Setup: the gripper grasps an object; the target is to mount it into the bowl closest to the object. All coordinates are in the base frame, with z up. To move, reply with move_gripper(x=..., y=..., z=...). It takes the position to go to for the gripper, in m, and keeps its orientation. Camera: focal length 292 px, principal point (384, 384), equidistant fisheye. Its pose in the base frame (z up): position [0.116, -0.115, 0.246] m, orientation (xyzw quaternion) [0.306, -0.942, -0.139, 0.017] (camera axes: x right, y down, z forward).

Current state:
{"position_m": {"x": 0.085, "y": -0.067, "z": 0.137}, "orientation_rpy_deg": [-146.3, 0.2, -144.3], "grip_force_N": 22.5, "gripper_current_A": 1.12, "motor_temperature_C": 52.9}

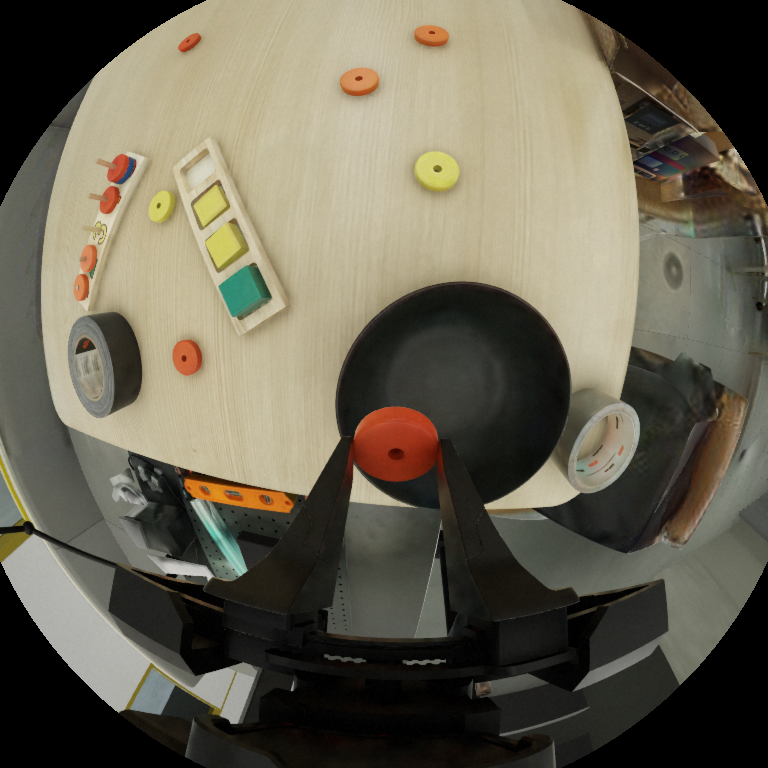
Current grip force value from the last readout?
22.5 N

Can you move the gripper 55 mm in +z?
move_gripper(x=0.085, y=-0.067, z=0.192)

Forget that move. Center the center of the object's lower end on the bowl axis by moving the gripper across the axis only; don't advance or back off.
move_gripper(x=0.043, y=-0.083, z=0.137)
